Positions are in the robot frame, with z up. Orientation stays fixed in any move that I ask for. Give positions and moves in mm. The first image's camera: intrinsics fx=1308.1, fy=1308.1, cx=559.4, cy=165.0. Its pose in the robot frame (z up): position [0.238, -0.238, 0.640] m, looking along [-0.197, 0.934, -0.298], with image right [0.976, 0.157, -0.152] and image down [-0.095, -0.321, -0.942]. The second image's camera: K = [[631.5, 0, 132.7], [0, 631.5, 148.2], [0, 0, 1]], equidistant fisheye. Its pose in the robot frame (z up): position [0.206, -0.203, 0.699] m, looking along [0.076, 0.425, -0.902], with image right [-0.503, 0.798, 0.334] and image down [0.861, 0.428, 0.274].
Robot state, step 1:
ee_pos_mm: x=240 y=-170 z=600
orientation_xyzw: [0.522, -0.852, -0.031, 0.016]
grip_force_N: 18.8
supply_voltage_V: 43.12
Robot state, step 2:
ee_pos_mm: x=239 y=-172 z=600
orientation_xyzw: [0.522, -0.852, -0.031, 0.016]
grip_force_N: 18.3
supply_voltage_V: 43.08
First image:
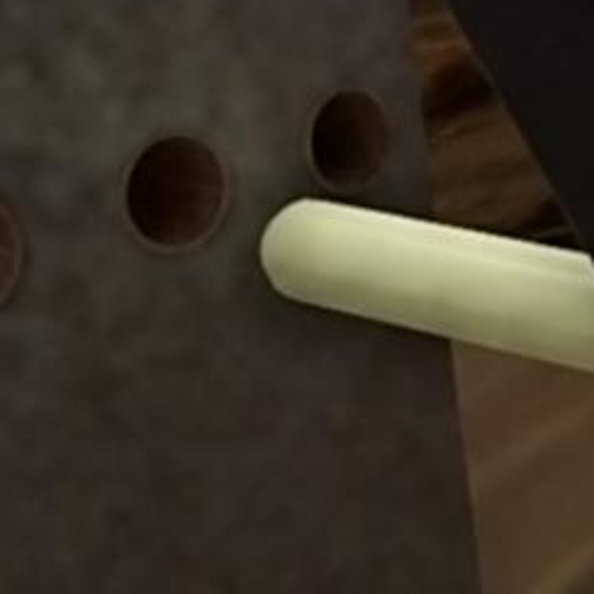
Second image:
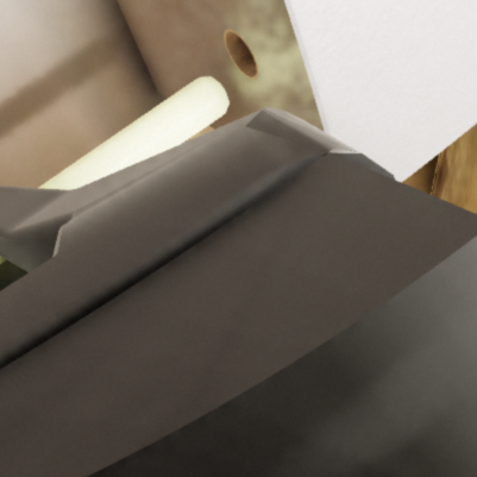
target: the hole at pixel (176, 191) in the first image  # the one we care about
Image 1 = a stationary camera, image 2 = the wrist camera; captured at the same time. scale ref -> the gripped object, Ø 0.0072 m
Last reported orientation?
[0.522, -0.852, -0.031, 0.016]

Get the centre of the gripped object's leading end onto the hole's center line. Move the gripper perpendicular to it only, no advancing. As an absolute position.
x=236 y=-177 z=606
